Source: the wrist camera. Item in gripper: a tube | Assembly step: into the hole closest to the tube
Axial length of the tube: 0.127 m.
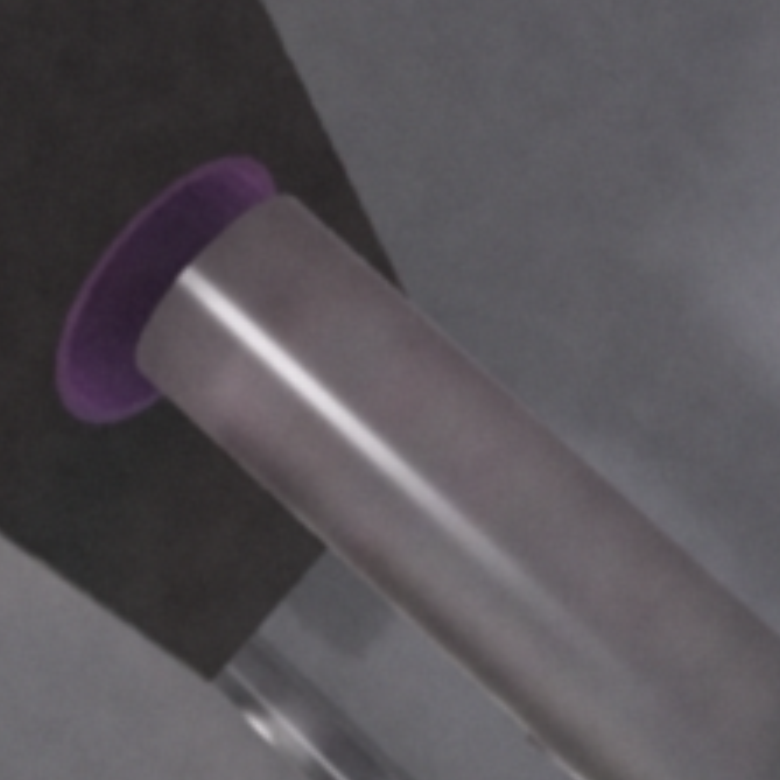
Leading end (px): (205, 273)
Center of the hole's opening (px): (172, 292)
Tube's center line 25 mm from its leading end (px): (414, 464)
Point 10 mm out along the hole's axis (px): (251, 356)
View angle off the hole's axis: 61.8°
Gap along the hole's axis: 3 mm
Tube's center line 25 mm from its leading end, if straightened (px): (416, 440)
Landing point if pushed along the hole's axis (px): (183, 256)
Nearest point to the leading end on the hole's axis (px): (193, 310)
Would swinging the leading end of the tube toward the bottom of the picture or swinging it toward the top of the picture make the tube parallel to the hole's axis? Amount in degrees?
3.7° down
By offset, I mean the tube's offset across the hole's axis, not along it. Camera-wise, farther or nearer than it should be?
Nearer
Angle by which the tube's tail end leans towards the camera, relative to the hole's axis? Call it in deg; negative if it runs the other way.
-11.0
